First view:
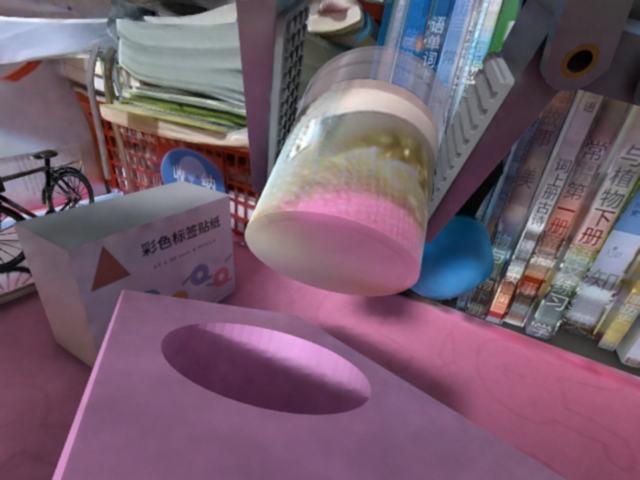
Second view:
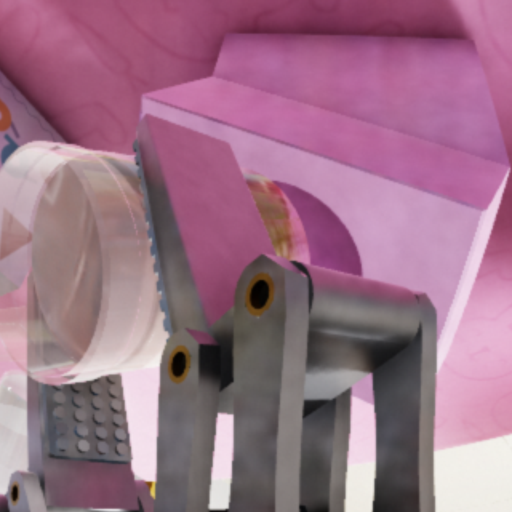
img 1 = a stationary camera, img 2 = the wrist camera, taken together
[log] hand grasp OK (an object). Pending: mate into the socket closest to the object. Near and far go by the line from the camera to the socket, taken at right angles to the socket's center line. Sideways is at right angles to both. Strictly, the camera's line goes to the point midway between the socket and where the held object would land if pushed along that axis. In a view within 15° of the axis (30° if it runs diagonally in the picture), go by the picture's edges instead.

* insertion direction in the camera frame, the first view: [-0.24, 0.97, -0.08]
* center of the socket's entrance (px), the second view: (278, 261)
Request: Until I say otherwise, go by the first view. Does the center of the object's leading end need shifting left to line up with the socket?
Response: yes
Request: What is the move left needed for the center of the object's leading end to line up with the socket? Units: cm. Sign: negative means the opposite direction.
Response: 0.91
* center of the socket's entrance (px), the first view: (269, 355)
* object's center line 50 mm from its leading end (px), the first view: (362, 143)
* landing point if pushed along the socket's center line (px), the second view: (279, 227)
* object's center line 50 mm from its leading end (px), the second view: (82, 261)
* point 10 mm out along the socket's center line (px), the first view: (278, 318)
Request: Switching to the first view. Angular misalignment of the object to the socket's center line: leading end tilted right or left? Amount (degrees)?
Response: left, 4 deg
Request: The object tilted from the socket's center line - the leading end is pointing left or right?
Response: left
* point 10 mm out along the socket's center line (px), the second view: (262, 272)
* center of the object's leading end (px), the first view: (325, 264)
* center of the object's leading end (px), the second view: (234, 258)
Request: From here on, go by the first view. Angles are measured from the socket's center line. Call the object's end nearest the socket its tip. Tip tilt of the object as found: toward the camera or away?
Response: As found, the tip is tilted 21° toward the camera.
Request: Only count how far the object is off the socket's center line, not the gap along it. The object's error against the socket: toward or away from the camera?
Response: Away
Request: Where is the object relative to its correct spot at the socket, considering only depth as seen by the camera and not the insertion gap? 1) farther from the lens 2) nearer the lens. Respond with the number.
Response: 1
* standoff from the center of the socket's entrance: 2.68 cm
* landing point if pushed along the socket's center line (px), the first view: (303, 355)
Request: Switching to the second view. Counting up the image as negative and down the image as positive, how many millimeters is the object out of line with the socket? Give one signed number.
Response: -8.4 mm
